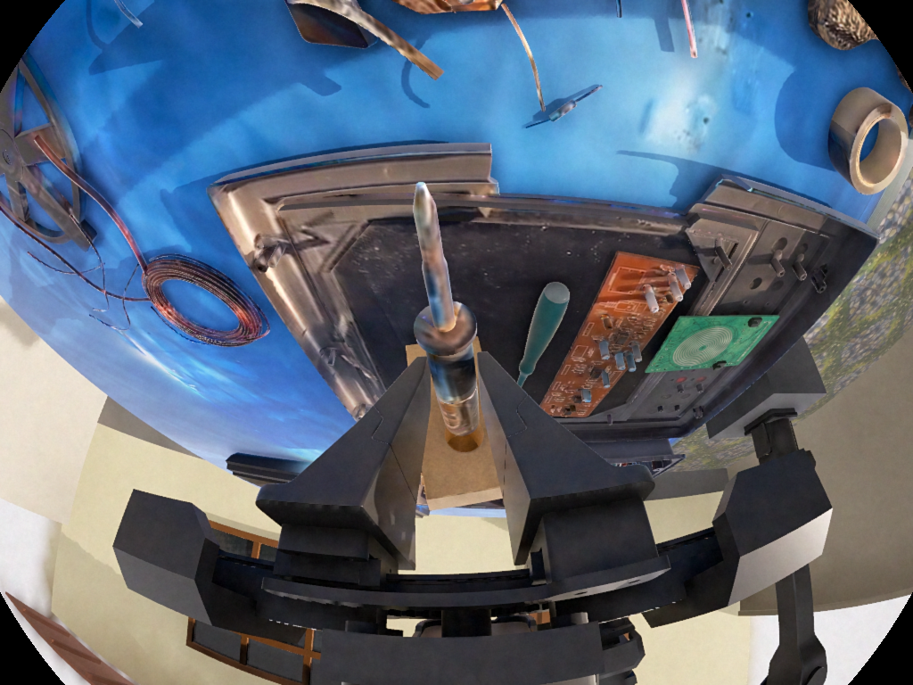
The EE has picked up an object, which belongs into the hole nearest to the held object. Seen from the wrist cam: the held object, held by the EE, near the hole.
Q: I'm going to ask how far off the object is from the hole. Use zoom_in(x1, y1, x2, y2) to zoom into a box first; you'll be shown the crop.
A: zoom_in(370, 370, 520, 520)
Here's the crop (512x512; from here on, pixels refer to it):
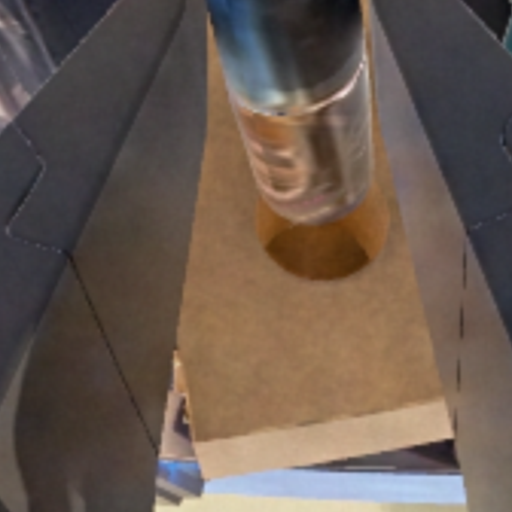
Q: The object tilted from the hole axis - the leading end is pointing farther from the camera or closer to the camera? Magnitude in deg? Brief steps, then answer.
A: Leading end at [315, 173]
30 mm back along its center line: [299, 86]
If it were straight, that would be at [324, 82]
The difference has a component of 6.0 px closer to the camera
At about 7.1 px/mm, that's 6.0 / 7.1 = 0.8 mm
Its rear end leans asin(0.8 / 30) = 2° that way, so its leading end points farther from the camera
=> 2° farther
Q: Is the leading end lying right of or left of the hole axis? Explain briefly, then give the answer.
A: Leading end at [315, 173], hole at [322, 217]
Gap along the axis ≈ 19.1 mm
Pushed straight in, it lands at [310, 218]
Its miss has a component of 11.6 px left
Scale that way ≈ 6.21 px/mm
Offset = 11.6 / 6.21 = 1.9 mm
=> Left
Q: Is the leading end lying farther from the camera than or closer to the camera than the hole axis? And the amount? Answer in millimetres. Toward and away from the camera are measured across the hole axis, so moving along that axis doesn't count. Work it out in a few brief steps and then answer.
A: Leading end at [315, 173], hole at [322, 217]
Gap along the axis ≈ 19.1 mm
Pushed straight in, it lands at [310, 218]
Its miss has a component of 2.1 px closer to the camera
Scale that way ≈ 5.76 px/mm
Offset = 2.1 / 5.76 = 0.4 mm
=> 0.4 mm closer
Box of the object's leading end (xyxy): [257, 120, 373, 227]
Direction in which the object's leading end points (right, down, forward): [0.08, 0.56, 0.83]
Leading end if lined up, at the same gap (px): [328, 172]
